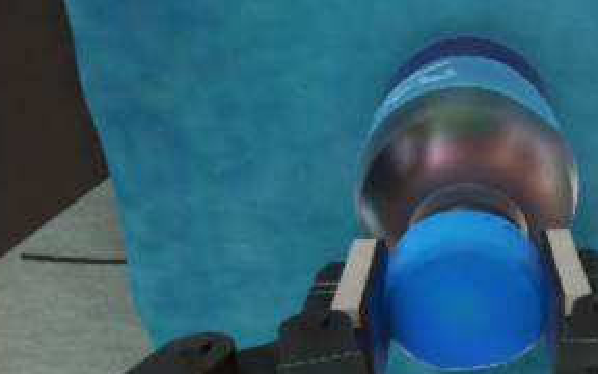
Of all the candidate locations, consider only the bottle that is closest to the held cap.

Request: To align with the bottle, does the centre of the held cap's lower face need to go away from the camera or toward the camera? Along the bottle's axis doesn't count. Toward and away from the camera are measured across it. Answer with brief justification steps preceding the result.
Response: Leading end at x=465, y=278, bottle at x=467, y=260
Gap along the axis ≈ 5.8 mm
Pushed straight on, it lands at x=465, y=267
Its miss has a component of 7.7 px away from the camera
Scale that way ≈ 4.0 px/mm
Offset = 7.7 / 4.0 = 1.9 mm
Final answer: Toward
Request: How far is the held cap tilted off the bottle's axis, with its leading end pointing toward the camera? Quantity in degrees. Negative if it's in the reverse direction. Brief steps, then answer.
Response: If it were straight, the held cap would be seen about 25° from end-on
It's seen about 31° from end-on
Its rear end leans 31 - 25 = 6° away from the camera, so its leading end points toward the camera
Final answer: 6
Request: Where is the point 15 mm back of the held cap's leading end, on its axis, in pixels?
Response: x=465, y=316
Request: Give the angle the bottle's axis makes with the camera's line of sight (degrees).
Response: 23°
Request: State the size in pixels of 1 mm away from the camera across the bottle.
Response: 4.0
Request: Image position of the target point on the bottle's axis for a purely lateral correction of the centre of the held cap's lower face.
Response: x=467, y=270
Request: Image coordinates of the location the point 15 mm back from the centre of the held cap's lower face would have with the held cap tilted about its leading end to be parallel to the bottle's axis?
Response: x=464, y=308
